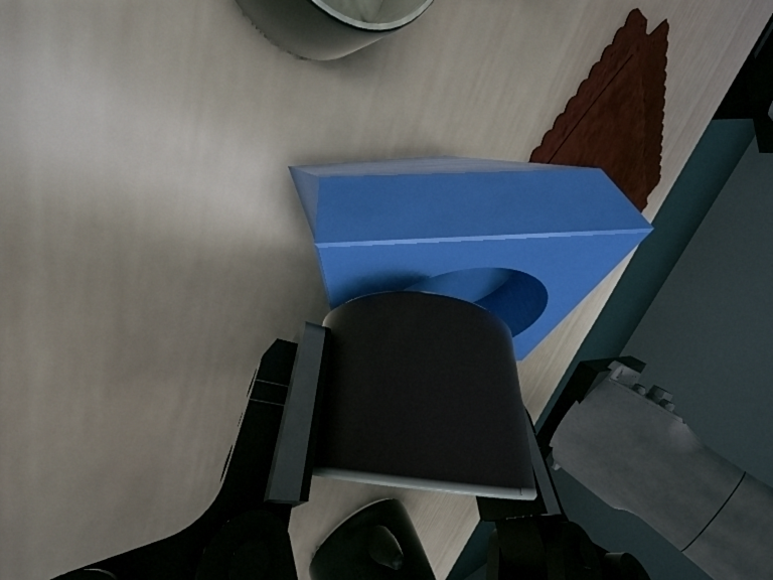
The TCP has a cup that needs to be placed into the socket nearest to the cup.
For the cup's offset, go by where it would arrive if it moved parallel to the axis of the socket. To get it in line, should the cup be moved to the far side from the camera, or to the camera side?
To the far side from the camera, 12.5 mm.

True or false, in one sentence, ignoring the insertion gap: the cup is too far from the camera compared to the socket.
False, it is not too far from the camera.

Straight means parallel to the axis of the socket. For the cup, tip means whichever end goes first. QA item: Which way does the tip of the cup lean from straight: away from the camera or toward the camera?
The tip leans 2° toward the camera.

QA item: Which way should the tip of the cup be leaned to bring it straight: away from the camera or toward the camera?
The tip should be leaned 2° away from the camera.

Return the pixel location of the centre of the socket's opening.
[457, 323]

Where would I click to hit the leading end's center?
[414, 333]

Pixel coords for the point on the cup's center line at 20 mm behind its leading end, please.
[410, 398]

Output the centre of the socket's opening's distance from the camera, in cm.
11.0 cm

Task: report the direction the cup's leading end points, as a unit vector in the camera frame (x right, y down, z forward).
[0.10, -0.85, 0.52]

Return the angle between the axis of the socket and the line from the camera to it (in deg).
63°

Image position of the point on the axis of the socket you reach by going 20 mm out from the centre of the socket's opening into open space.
[471, 377]

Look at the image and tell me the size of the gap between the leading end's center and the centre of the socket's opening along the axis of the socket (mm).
7.3 mm

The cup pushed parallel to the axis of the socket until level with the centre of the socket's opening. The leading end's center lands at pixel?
[411, 314]

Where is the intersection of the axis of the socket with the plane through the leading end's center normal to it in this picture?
[462, 341]

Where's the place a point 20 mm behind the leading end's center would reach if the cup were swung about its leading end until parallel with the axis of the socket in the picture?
[424, 397]
